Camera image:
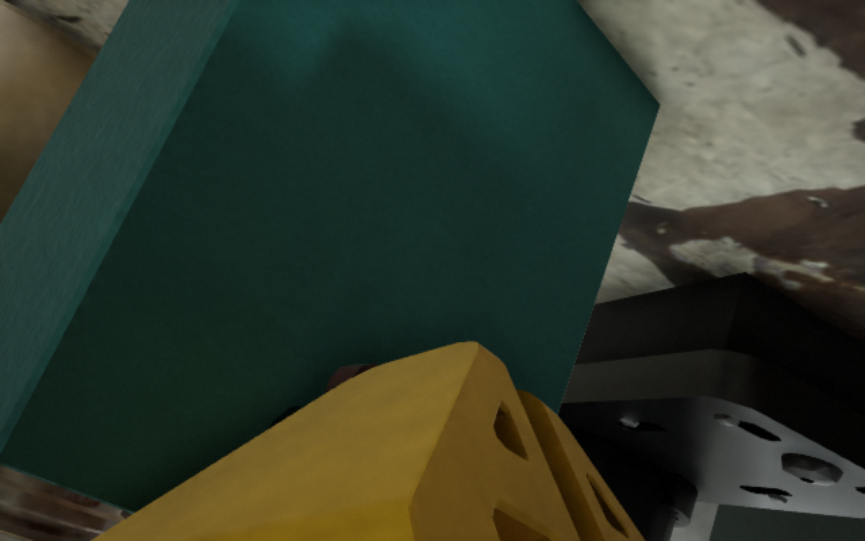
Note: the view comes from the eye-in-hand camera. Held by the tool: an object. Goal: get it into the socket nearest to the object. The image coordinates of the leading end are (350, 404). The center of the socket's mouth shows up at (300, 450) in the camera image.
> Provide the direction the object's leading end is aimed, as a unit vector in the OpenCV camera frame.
[-0.80, 0.11, 0.59]
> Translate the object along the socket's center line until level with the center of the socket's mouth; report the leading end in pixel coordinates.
(316, 397)
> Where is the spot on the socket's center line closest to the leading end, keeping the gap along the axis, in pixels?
(334, 460)
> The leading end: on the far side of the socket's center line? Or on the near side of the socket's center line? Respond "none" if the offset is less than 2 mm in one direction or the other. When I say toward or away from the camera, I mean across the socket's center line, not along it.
none
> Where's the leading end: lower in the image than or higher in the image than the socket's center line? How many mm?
5.9 mm higher
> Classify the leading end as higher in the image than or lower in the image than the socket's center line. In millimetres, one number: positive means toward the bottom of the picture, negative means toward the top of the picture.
-5.9
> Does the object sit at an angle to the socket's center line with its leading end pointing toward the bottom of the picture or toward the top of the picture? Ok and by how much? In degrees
10° down
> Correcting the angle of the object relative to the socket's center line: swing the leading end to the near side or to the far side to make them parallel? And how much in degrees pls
7° to the far side
